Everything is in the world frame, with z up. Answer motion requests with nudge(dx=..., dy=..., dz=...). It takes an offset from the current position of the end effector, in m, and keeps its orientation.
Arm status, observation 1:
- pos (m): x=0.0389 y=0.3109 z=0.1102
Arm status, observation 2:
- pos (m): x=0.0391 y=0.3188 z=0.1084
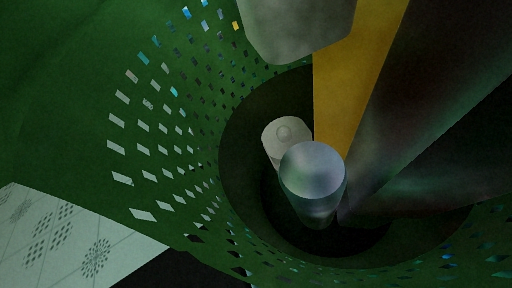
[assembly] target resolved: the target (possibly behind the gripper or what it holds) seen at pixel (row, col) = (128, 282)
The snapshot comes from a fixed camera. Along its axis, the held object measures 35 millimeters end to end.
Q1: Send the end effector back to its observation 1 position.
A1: nudge(dx=-0.0002, dy=-0.0079, dz=0.0018)
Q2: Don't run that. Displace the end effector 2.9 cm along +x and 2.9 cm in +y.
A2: nudge(dx=0.0290, dy=0.0290, dz=0.0000)
